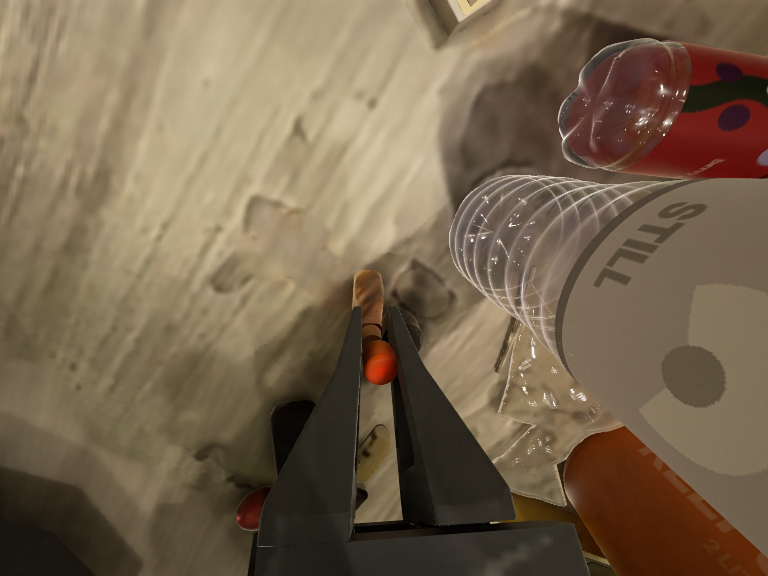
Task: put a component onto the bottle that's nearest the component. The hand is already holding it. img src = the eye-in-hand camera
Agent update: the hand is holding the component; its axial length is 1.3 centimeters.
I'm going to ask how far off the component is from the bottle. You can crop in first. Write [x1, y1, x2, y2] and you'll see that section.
[320, 280, 420, 380]
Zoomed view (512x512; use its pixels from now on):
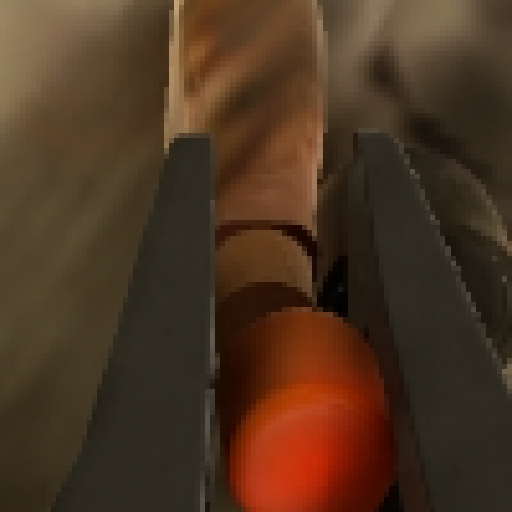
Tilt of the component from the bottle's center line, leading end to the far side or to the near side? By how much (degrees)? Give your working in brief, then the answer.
Leading end at [296, 380]
10 mm back along its center line: [308, 444]
If it were straight, that would be at [308, 458]
The difference has a component of 13.4 px to the near side
At about 12.0 px/mm, that's 13.4 / 12.0 = 1.1 mm
Its back end leans asin(1.1 / 10) = 6° that way, so its leading end points to the far side
Answer: 6° to the far side
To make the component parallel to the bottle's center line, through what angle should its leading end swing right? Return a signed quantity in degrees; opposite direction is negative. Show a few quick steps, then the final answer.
Leading end at [296, 380]
10 mm back along its center line: [308, 444]
If it were straight, that would be at [308, 458]
The difference has a component of 2.0 px right
At about 14.29 px/mm, that's 2.0 / 14.29 = 0.1 mm
Its back end leans asin(0.1 / 10) = 1° that way, so its leading end points left
Answer: 1
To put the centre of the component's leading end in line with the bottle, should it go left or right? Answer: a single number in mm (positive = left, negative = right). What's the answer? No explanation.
1.8
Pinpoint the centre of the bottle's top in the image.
[266, 329]
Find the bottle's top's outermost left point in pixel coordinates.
[210, 338]
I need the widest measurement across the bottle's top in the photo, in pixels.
111
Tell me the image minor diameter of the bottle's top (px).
96
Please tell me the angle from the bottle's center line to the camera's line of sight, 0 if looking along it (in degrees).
31
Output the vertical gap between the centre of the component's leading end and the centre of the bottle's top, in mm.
12.1
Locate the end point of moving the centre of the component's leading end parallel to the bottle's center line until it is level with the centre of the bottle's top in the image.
[283, 300]
